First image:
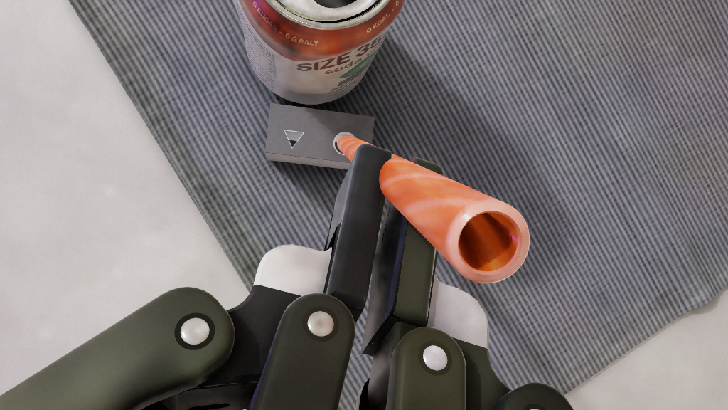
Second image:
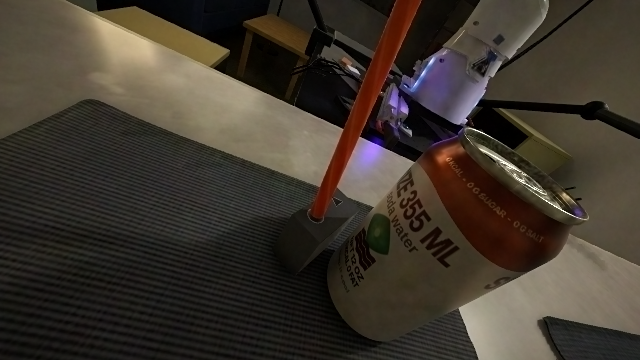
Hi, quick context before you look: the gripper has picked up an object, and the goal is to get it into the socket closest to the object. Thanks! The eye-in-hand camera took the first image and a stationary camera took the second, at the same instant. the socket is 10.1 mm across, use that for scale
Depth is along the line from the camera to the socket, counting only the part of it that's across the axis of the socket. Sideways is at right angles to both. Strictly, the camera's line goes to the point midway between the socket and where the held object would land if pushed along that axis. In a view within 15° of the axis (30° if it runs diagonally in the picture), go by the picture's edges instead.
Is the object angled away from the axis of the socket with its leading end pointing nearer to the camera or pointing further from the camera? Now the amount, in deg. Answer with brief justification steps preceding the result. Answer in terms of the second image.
Leading end at (316, 213)
50 mm back along its center line: (348, 140)
If it were straight, that would be at (359, 150)
The difference has a component of 2.8 px further from the camera
At about 0.87 px/mm, that's 2.8 / 0.87 = 3.2 mm
Its upper end leans asin(3.2 / 50) = 4° that way, so its leading end points nearer to the camera
Final answer: Nearer, 4 degrees
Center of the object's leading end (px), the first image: (345, 143)
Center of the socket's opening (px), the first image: (345, 143)
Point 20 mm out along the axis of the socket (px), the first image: (350, 138)
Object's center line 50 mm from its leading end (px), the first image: (354, 148)
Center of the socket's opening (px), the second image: (315, 215)
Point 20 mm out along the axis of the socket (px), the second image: (330, 194)
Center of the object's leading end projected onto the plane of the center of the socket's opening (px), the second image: (315, 215)
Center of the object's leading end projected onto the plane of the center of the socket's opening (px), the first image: (345, 143)
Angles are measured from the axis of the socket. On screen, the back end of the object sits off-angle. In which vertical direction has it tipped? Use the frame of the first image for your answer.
Down
